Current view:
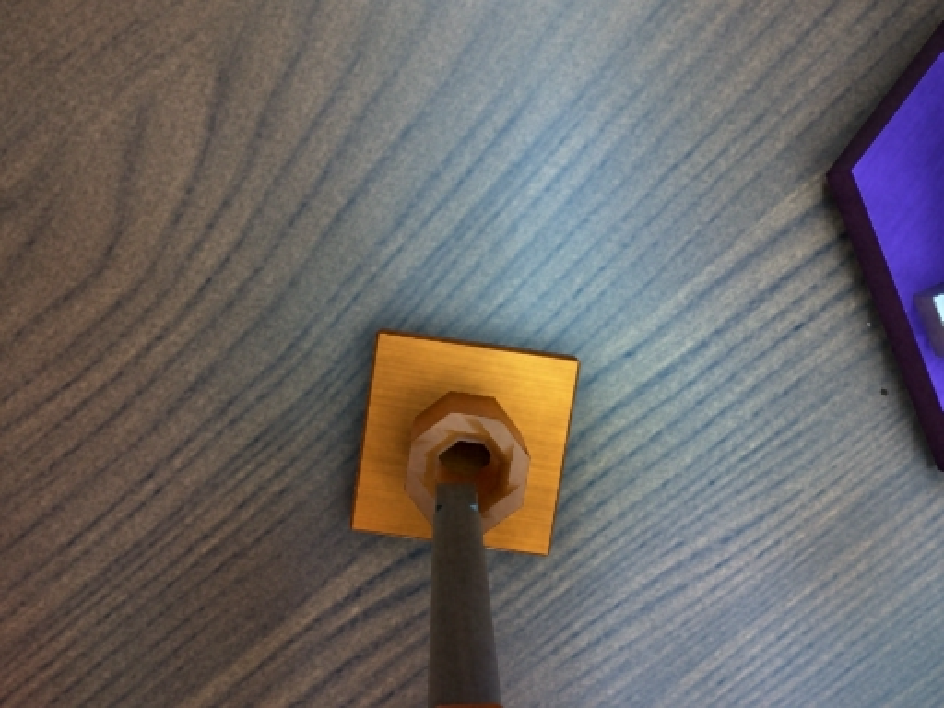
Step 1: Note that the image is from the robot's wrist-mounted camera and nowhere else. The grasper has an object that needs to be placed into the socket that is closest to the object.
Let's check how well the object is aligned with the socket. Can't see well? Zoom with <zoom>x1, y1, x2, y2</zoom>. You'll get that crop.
<zoom>360, 400, 550, 590</zoom>
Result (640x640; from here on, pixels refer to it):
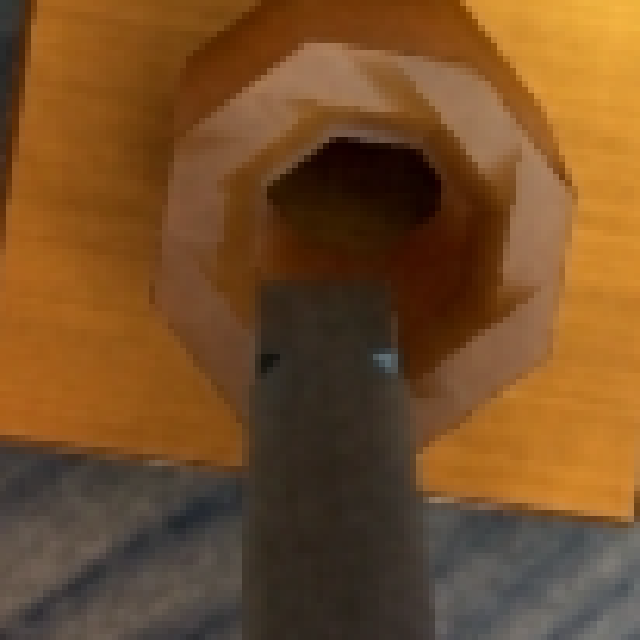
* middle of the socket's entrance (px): [363, 249]
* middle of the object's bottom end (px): [324, 326]
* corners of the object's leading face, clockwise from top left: [265, 272], [381, 269], [384, 379], [268, 383]
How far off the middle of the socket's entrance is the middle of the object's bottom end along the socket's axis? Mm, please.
Hard to tell when looking along the axis: about 0 to 21 mm. A look from the side would settle it.
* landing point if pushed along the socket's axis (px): [322, 283]
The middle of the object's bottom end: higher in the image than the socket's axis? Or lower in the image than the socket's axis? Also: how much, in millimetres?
lower, 2.2 mm
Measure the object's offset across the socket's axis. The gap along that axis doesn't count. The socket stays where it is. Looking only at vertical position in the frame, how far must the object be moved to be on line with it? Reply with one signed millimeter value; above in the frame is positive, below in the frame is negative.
+2.2 mm
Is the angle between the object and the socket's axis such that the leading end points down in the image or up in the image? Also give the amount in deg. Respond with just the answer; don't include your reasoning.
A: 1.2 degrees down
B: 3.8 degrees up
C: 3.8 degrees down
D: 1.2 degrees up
B
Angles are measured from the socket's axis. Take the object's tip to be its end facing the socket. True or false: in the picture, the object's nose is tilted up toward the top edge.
True
